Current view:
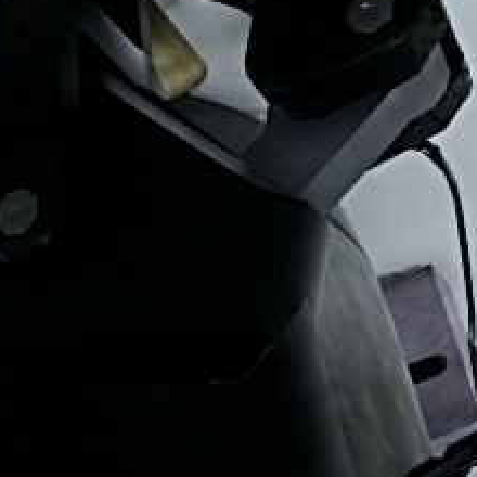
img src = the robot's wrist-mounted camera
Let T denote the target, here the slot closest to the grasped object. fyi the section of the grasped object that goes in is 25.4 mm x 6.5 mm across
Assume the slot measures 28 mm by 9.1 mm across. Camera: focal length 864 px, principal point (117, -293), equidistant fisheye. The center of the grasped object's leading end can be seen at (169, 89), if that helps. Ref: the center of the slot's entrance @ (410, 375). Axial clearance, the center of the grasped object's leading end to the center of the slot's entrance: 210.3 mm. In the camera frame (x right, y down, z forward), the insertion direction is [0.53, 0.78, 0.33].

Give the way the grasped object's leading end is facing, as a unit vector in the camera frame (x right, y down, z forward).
[0.47, 0.78, 0.42]

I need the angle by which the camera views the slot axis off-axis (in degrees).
24

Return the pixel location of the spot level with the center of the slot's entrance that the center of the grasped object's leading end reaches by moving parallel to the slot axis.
(406, 330)

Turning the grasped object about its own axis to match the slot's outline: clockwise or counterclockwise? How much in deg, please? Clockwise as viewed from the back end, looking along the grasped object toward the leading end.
1° clockwise

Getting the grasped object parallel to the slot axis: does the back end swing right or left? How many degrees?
4° left

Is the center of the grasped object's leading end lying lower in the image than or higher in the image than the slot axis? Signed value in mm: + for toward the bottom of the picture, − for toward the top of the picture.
-22.4

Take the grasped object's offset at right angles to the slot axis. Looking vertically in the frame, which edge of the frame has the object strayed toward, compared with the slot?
The top edge
